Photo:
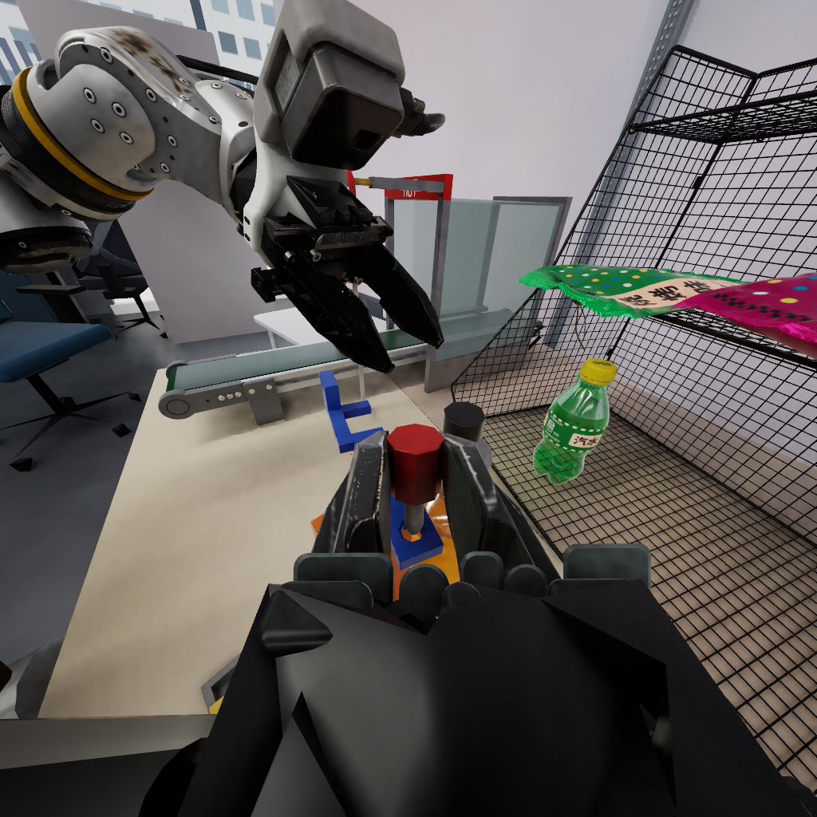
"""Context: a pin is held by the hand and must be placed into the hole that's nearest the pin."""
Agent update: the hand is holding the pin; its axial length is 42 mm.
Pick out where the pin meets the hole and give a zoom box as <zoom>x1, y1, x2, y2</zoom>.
<zoom>370, 460, 480, 570</zoom>
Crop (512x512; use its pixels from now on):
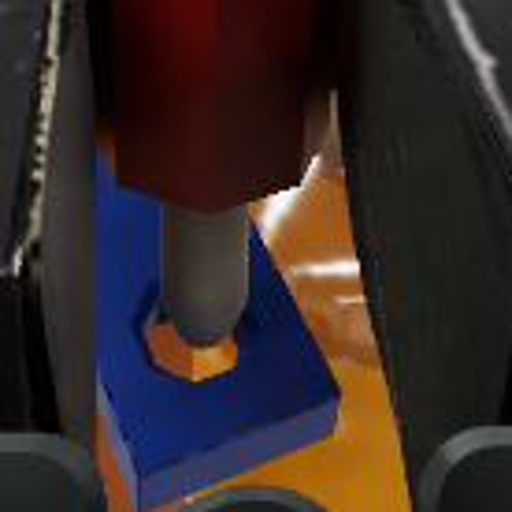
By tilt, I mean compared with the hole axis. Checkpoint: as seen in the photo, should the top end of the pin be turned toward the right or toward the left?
right
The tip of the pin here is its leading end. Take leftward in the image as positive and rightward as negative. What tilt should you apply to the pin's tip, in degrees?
2.1°
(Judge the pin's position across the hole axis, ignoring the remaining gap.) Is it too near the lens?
Yes
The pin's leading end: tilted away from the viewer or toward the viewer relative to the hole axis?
Toward
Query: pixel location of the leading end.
[202, 330]
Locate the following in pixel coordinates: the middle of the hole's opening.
[195, 324]
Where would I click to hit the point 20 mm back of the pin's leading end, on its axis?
[206, 141]
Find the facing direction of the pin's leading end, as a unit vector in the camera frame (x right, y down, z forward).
[-0.01, 0.90, 0.44]
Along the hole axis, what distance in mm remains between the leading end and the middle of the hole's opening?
3 mm
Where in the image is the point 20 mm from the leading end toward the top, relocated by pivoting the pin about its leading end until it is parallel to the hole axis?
[213, 175]
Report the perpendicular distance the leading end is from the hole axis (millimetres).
2
